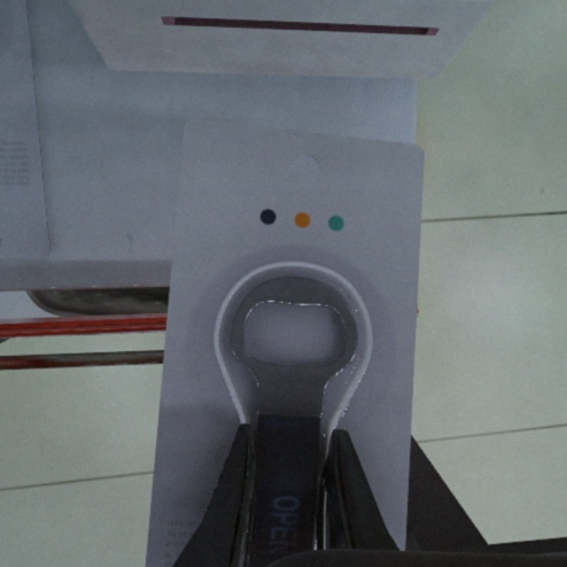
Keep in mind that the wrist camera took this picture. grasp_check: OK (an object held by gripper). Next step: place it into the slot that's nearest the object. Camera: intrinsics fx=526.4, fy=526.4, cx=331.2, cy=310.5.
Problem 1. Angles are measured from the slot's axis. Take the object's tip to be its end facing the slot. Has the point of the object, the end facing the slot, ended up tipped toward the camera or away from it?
Away from it

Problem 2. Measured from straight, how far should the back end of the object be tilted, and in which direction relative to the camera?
4°, away from the camera

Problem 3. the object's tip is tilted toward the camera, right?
no

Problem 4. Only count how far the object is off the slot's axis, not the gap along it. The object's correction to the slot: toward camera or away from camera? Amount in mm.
Toward camera, 2.5 mm.

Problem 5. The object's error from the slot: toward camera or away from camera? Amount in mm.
Away from camera, 2.5 mm.

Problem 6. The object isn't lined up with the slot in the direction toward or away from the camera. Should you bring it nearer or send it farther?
Nearer

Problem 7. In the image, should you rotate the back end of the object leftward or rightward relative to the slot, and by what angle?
Rightward, 6°

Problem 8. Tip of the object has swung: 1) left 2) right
2
